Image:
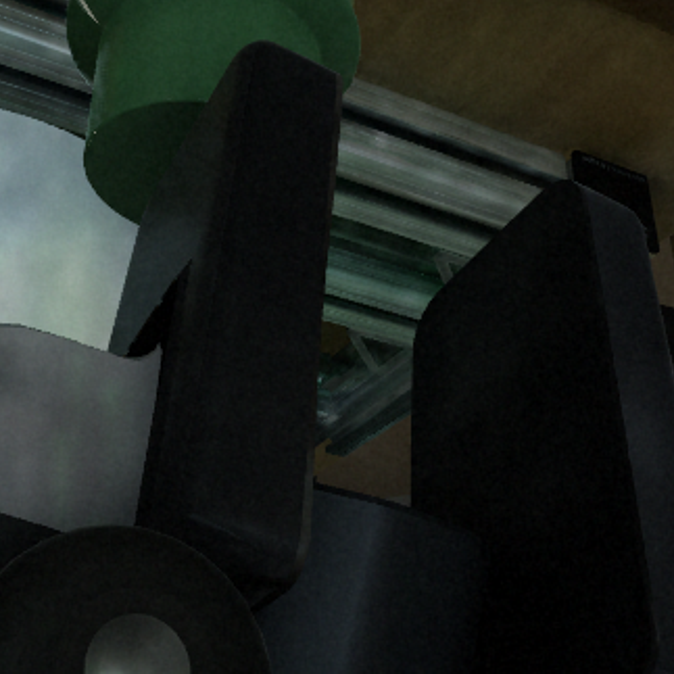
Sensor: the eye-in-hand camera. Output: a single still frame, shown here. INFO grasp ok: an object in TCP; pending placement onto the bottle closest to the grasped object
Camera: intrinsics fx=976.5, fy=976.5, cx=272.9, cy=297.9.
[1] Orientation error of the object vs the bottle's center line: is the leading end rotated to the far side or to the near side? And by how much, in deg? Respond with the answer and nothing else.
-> 10 degrees to the near side

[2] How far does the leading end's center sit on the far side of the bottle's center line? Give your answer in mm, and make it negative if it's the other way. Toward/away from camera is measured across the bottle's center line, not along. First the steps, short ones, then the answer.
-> Leading end at (326, 513), bottle at (197, 178)
Gap along the axis ≈ 30.6 mm
Pushed straight on, it lands at (335, 158)
Its miss has a component of 29.7 px to the near side
Scale that way ≈ 7.23 px/mm
Offset = 29.7 / 7.23 = 4.1 mm
Final answer: -4.1

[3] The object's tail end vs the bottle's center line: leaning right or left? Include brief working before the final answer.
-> Leading end at (326, 513)
10 mm back along its center line: (293, 666)
If it were straight, that would be at (322, 667)
The difference has a component of 26.6 px left
At about 15.67 px/mm, that's 26.6 / 15.67 = 1.7 mm
Its tail end leans asin(1.7 / 10) = 10° that way, so its leading end points right
Final answer: Left

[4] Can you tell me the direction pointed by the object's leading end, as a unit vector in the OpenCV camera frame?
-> [0.23, -0.91, 0.34]

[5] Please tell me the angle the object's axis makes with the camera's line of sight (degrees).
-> 82

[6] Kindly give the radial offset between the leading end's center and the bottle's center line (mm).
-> 12.4
